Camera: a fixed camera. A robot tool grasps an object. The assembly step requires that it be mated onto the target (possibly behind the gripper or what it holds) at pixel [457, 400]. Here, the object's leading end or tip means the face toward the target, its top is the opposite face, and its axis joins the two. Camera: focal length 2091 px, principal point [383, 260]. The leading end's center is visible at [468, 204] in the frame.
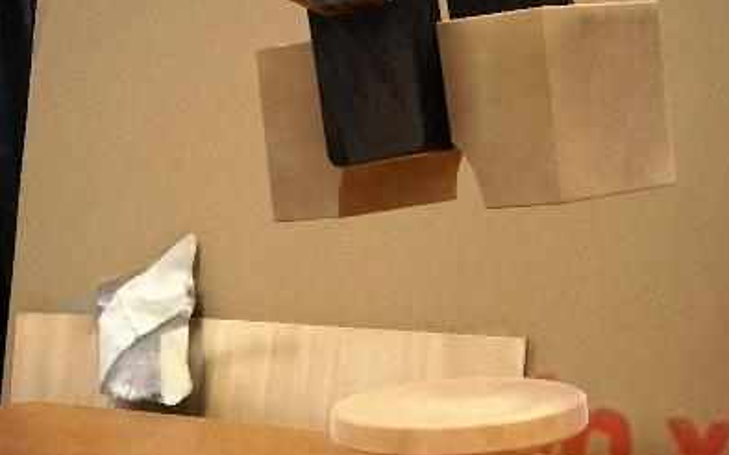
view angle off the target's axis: 79.1 degrees
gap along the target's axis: 3.0 cm
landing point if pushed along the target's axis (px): [480, 390]
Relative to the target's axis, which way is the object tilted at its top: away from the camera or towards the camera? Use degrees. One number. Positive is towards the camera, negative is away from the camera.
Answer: -2.8
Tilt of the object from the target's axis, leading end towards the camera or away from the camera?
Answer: towards
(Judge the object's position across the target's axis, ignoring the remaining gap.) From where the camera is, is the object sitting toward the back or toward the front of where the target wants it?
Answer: back
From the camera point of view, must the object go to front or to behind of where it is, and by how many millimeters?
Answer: To front, 7 mm
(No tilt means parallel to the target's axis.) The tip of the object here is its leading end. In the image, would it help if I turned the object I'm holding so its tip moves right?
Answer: No
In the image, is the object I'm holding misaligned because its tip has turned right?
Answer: Yes
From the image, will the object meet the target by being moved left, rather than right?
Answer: Yes
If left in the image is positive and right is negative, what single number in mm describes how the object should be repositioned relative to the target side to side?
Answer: +4 mm
